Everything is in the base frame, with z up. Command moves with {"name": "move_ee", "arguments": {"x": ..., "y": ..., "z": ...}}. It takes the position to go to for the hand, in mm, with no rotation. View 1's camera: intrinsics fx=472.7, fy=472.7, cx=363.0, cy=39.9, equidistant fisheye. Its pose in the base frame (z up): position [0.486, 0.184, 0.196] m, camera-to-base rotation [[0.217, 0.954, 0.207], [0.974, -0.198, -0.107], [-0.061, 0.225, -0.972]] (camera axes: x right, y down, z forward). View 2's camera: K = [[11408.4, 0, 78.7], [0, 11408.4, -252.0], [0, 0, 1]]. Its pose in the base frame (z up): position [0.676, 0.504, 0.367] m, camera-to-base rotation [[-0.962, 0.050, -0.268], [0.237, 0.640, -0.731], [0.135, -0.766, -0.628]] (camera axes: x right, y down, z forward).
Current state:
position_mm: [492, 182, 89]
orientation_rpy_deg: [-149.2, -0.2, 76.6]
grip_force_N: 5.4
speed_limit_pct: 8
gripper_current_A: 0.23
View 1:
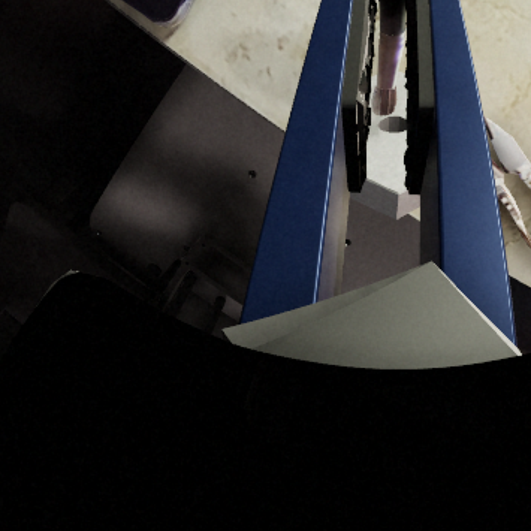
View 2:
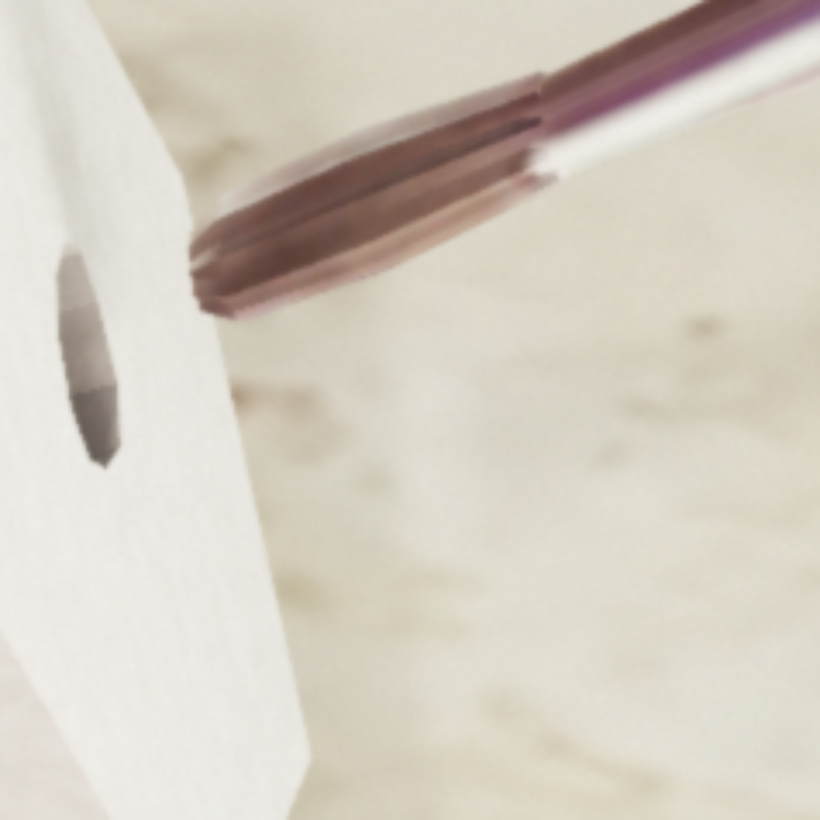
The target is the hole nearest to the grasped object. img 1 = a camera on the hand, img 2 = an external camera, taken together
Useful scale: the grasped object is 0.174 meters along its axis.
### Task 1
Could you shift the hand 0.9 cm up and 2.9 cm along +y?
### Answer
{"name": "move_ee", "arguments": {"x": 492, "y": 211, "z": 98}}
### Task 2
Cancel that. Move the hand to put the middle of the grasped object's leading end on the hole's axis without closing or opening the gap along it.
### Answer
{"name": "move_ee", "arguments": {"x": 493, "y": 186, "z": 89}}
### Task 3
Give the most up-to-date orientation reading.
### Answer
[-149.2, -0.2, 76.6]
